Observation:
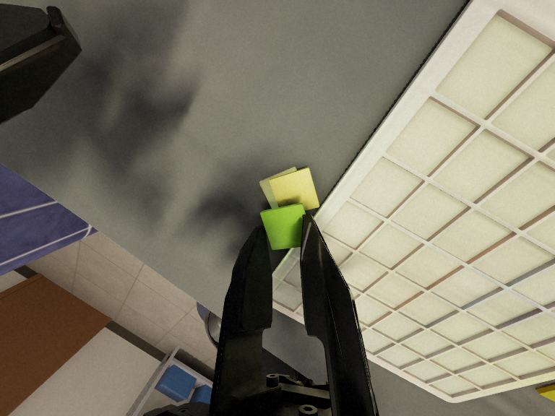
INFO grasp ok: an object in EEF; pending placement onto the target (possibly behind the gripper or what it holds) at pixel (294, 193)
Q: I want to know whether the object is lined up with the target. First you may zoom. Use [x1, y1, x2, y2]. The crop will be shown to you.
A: [220, 120, 370, 270]
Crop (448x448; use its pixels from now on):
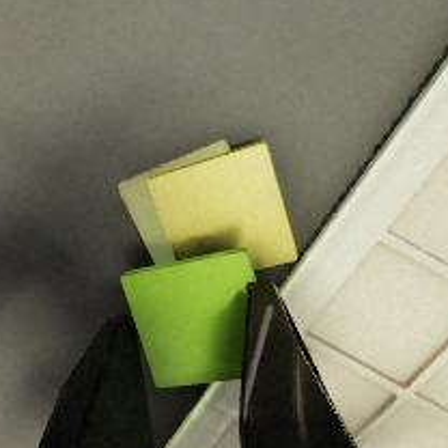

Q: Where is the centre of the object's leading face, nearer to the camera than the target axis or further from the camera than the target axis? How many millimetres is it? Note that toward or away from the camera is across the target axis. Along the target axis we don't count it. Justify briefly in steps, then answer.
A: Leading end at [200, 318], target at [222, 220]
Gap along the axis ≈ 13.1 mm
Pushed straight on, it lands at [209, 290]
Its miss has a component of 70.4 px further from the camera
Scale that way ≈ 4.05 px/mm
Offset = 70.4 / 4.05 = 17.4 mm
Answer: further, 17.4 mm

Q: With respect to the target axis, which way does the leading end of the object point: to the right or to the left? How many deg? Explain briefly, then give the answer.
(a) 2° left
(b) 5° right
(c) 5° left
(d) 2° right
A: Leading end at [200, 318]
10 mm back along its center line: [189, 340]
If it were straight, that would be at [192, 345]
The difference has a component of 4.9 px to the left
At about 5.28 px/mm, that's 4.9 / 5.28 = 0.9 mm
Its tail end leans asin(0.9 / 10) = 5° that way, so its leading end points to the right
Answer: b

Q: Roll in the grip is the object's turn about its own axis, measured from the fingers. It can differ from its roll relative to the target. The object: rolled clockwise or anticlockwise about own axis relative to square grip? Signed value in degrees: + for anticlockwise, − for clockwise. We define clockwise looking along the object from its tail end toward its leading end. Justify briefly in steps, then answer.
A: Across its leading end, its midline runs from [143, 328] to [263, 308]
Square in the fingers, that would run from [143, 329] to [263, 306]
So it's rolled about 2° clockwise
Answer: -2

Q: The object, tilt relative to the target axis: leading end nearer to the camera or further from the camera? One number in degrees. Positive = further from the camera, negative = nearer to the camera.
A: +4

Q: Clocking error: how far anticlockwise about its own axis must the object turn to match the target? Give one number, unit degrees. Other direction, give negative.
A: +2

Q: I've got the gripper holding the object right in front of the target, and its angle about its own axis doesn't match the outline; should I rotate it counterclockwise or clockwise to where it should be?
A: Rotate it 2° counterclockwise.

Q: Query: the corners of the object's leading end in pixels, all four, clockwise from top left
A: [124, 271], [247, 246], [278, 367], [160, 381]

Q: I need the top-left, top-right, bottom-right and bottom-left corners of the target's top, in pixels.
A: [144, 179], [266, 141], [299, 260], [184, 287]

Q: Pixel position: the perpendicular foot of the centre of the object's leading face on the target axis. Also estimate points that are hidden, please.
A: [214, 242]

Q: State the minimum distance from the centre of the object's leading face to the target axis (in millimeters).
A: 17.5 mm
